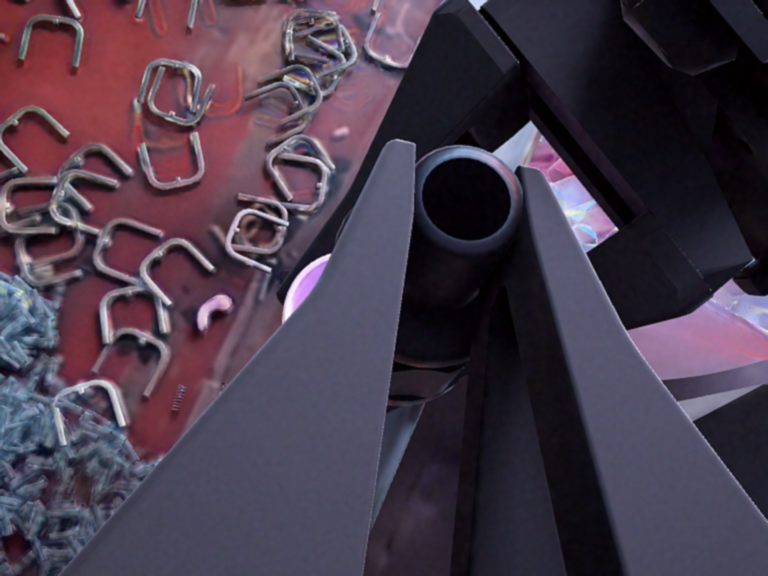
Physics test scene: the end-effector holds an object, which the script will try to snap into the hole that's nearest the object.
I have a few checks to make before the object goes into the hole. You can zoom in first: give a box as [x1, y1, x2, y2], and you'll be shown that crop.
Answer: [230, 90, 670, 530]
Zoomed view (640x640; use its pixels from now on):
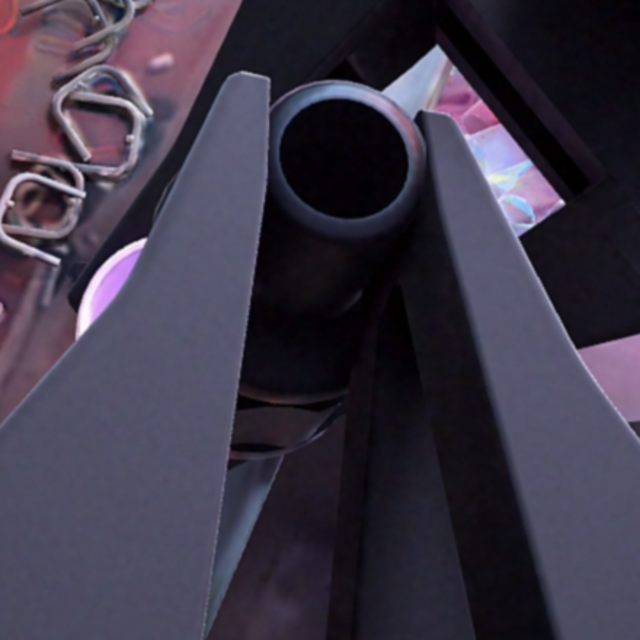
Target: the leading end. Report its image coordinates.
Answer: [244, 346]
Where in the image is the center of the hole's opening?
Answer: [183, 335]
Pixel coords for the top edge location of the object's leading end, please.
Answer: [241, 237]
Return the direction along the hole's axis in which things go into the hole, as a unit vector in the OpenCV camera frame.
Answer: [-0.13, 0.22, 0.97]
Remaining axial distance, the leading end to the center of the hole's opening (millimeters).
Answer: Unclear when looking along the axis: about 29 to 49 mm. A look from the side would help.
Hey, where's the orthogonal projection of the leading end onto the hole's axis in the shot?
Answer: [210, 283]
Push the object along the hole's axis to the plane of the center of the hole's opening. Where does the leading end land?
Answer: [211, 387]
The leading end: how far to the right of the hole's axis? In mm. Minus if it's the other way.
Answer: 4.0
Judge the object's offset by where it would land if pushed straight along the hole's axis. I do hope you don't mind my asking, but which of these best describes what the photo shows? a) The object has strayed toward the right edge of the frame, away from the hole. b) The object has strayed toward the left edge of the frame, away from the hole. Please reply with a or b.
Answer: a
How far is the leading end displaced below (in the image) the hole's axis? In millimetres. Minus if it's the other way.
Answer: 7.5
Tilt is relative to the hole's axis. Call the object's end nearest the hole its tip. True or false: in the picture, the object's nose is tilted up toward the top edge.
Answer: False
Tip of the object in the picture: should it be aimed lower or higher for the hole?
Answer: higher
